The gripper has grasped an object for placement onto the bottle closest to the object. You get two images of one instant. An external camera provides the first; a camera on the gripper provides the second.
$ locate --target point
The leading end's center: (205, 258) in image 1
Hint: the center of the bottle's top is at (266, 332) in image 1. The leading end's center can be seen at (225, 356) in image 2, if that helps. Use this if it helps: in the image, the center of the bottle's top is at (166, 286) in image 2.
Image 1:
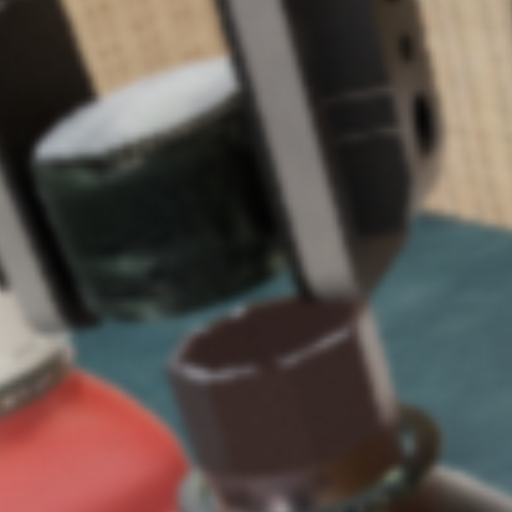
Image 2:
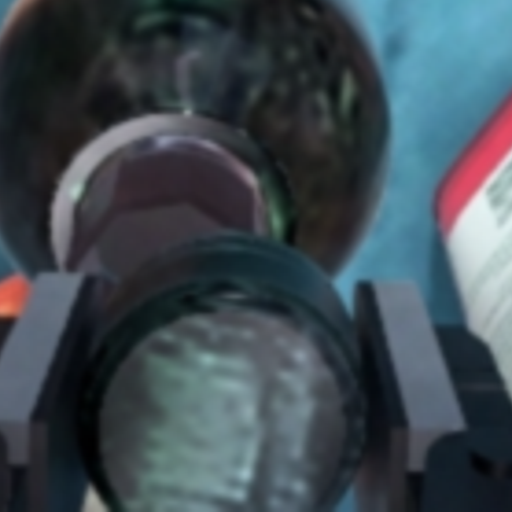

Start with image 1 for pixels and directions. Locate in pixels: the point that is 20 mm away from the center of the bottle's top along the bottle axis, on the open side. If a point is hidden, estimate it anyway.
(215, 161)
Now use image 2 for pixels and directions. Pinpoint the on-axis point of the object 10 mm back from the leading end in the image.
(224, 393)
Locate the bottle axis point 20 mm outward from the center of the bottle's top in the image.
(155, 374)
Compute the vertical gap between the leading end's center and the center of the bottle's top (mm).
8.3
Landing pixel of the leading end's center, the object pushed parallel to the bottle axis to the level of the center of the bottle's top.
(226, 321)
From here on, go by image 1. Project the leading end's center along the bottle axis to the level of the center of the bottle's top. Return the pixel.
(225, 324)
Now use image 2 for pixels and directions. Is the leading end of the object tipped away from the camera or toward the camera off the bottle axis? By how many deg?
7 degrees away
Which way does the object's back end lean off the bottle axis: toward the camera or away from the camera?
toward
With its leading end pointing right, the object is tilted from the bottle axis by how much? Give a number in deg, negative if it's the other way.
1
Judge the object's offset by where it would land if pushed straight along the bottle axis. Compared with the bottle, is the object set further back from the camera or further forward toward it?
Further back
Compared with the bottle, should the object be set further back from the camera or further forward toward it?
Further forward
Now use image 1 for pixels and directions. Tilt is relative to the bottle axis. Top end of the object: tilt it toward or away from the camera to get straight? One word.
away
